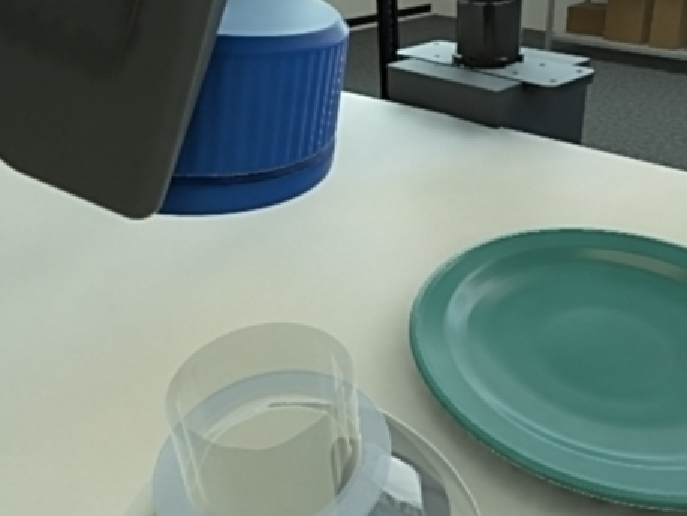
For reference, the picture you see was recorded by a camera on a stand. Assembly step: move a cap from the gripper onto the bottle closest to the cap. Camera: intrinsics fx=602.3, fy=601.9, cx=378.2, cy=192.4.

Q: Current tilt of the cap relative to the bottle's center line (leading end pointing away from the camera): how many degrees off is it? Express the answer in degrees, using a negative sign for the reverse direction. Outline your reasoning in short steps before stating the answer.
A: If it were straight, the cap would be seen about 71° from end-on
It's seen about 66° from end-on
Its top leans 71 - 66 = 5° closer to the camera, so its leading end points farther from the camera
Answer: 5

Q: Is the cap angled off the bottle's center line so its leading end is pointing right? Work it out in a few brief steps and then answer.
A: Leading end at [189, 143]
10 mm back along its center line: [191, 49]
If it were straight, that would be at [170, 47]
The difference has a component of 21.0 px right
At about 10.73 px/mm, that's 21.0 / 10.73 = 2.0 mm
Its top leans asin(2.0 / 10) = 12° that way, so its leading end points left
Answer: no

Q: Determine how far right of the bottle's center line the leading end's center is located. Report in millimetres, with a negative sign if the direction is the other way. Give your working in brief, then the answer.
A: Leading end at [189, 143], bottle at [261, 381]
Gap along the axis ≈ 32.7 mm
Pushed straight on, it lands at [237, 381]
Its miss has a component of 24.3 px left
Scale that way ≈ 8.11 px/mm
Offset = 24.3 / 8.11 = 3.0 mm
Answer: -3.0

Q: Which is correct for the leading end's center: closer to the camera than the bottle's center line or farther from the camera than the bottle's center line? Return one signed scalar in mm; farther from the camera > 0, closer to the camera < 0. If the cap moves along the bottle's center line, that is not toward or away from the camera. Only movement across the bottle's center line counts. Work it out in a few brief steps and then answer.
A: Leading end at [189, 143], bottle at [261, 381]
Gap along the axis ≈ 32.7 mm
Pushed straight on, it lands at [237, 381]
Its miss has a component of 6.3 px farther from the camera
Scale that way ≈ 5.35 px/mm
Offset = 6.3 / 5.35 = 1.2 mm
Answer: 1.2

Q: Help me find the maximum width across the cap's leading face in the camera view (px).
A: 310 px

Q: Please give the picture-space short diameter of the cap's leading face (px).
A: 125 px

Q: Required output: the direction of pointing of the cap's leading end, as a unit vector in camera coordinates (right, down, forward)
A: [-0.17, 0.88, 0.45]

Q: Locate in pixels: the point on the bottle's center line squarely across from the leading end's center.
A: [219, 142]
